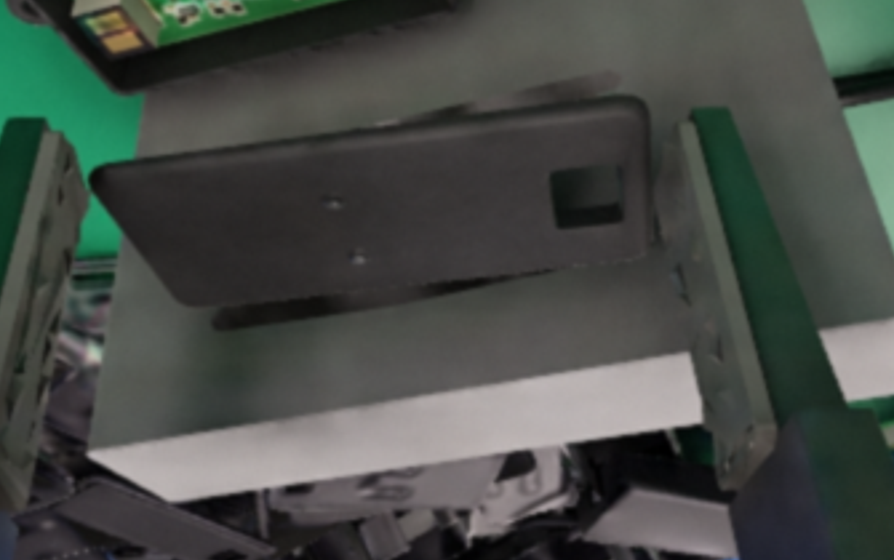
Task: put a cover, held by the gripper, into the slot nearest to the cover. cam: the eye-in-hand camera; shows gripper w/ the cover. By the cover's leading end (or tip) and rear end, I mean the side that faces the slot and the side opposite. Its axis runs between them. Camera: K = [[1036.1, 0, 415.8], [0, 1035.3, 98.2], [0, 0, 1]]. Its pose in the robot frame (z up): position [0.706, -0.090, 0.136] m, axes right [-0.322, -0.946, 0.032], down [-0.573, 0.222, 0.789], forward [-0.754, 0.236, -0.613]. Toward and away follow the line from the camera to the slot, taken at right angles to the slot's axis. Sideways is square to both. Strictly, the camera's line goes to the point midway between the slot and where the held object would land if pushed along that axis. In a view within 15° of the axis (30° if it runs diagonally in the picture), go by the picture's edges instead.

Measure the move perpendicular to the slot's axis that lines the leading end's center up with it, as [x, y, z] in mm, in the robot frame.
[0.0, 0.5, -3.1]
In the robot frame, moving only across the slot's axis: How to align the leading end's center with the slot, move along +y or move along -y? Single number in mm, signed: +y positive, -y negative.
0
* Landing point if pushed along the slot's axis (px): [425, 302]
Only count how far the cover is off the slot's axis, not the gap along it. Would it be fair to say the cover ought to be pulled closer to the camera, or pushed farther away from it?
pushed
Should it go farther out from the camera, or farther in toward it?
Farther out from the camera, 3 mm.
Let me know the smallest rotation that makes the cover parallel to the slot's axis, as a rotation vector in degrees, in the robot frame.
[0, -2, 8]
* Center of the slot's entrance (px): [421, 284]
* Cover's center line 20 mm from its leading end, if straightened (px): [358, 213]
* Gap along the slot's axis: 7 mm
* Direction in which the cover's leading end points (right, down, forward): [0.18, 0.62, 0.76]
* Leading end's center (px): [410, 282]
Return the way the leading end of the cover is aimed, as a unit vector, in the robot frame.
[-0.99, 0.14, 0.03]
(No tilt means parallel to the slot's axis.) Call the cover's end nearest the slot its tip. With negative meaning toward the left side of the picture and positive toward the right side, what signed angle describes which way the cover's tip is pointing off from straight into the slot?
-8°
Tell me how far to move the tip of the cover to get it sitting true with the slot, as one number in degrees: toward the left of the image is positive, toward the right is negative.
-8°
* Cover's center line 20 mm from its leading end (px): [380, 206]
